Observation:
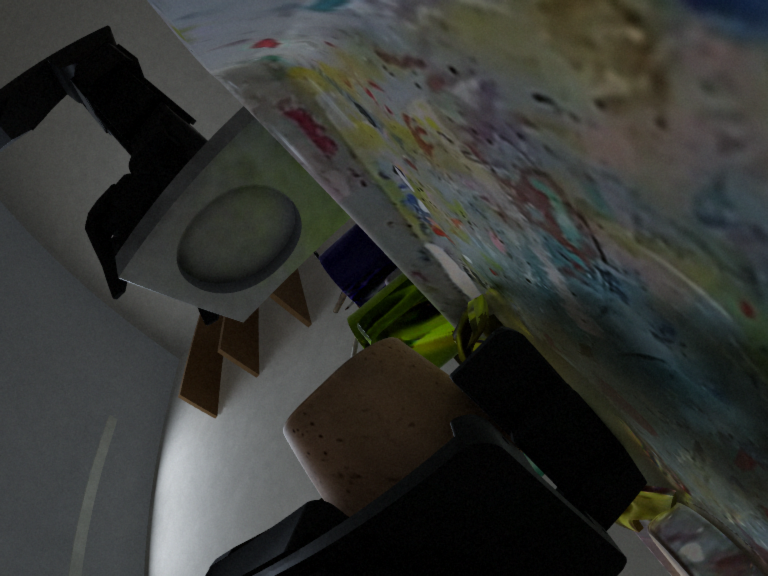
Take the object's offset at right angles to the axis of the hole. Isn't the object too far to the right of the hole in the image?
Yes

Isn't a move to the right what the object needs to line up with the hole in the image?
No

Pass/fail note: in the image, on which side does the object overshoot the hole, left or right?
Right

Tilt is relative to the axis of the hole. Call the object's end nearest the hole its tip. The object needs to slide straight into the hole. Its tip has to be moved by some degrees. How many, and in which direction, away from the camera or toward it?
6 degrees, away from the camera.

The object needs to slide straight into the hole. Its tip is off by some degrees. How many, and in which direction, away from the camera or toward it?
6 degrees, toward the camera.

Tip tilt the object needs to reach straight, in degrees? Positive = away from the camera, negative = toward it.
+6°

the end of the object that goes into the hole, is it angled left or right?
left

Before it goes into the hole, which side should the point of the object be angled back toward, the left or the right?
It should be angled back toward the right.

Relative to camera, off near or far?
Far

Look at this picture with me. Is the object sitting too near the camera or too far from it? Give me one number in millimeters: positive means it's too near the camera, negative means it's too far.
-14.1 mm

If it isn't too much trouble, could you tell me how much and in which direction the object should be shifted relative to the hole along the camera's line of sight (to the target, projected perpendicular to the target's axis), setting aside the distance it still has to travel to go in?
14.1 mm toward the camera
